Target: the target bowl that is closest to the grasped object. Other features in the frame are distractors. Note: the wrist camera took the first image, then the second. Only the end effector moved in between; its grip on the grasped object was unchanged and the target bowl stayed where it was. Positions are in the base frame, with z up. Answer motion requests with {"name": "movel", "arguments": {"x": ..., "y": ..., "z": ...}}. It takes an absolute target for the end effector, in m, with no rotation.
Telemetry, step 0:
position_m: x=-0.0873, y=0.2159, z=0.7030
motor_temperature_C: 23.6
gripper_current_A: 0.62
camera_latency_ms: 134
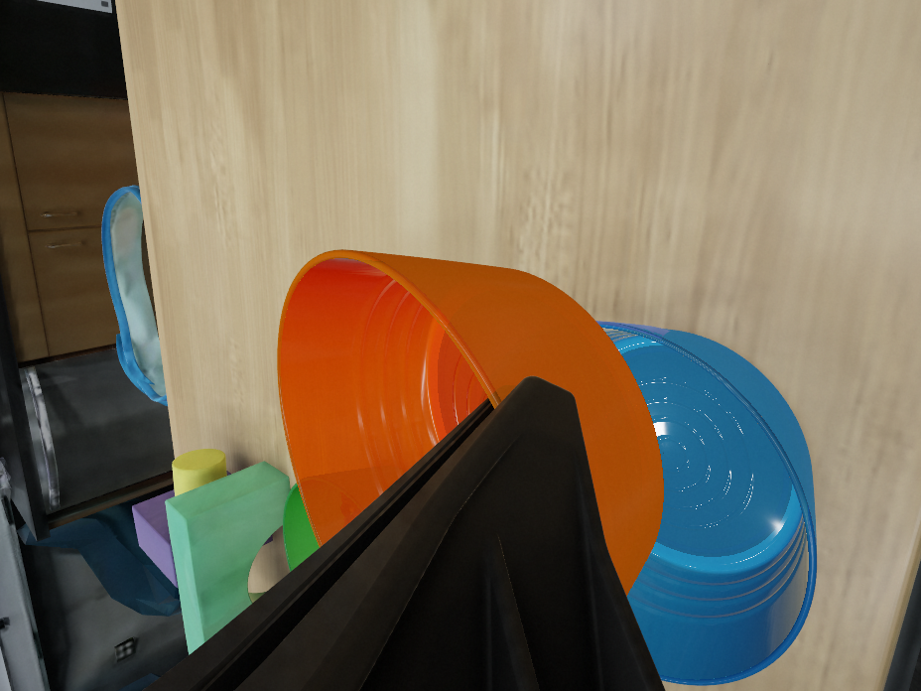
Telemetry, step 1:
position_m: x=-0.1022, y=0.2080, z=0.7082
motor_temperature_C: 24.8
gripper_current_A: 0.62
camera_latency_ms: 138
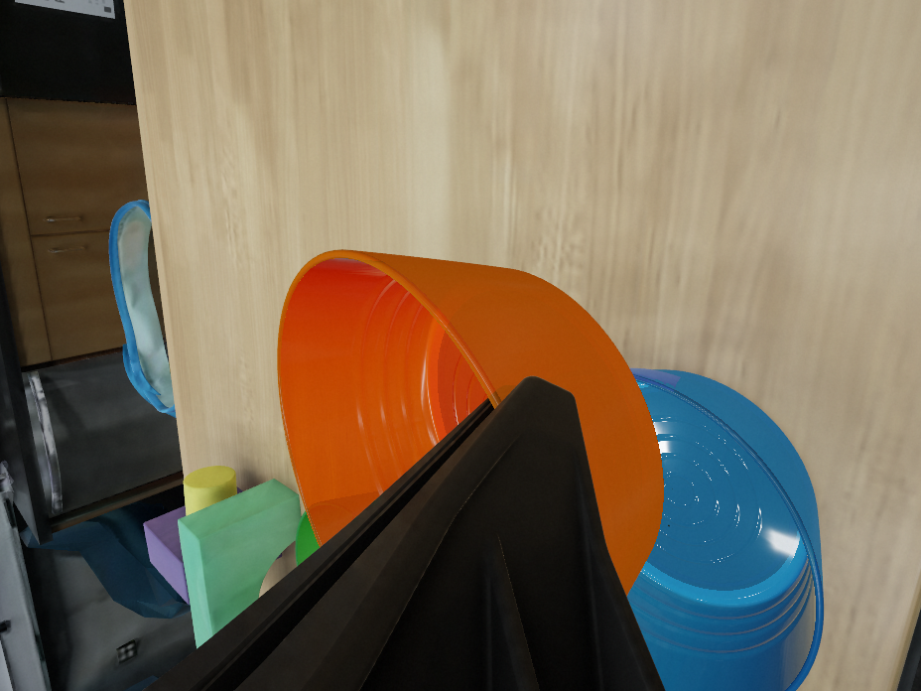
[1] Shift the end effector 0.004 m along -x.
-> {"name": "movel", "arguments": {"x": -0.1062, "y": 0.2080, "z": 0.7082}}
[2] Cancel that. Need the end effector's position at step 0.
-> x=-0.0873, y=0.2159, z=0.7030
